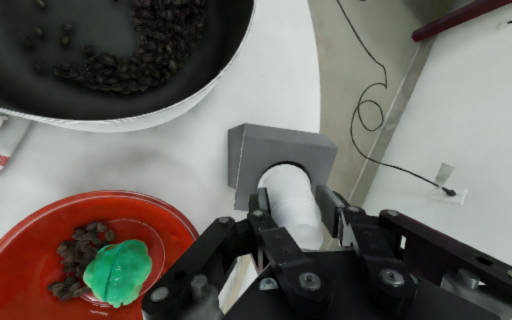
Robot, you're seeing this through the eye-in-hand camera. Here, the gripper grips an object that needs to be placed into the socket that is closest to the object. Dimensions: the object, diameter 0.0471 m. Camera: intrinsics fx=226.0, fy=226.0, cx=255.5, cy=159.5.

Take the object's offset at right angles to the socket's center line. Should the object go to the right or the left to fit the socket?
It should go to the right.
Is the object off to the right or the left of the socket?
It's off to the left.
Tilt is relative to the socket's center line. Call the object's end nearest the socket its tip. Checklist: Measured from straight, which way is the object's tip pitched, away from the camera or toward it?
The tip is pitched 3.6° away from the camera.
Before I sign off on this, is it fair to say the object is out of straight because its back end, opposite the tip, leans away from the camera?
No
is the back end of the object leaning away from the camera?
no
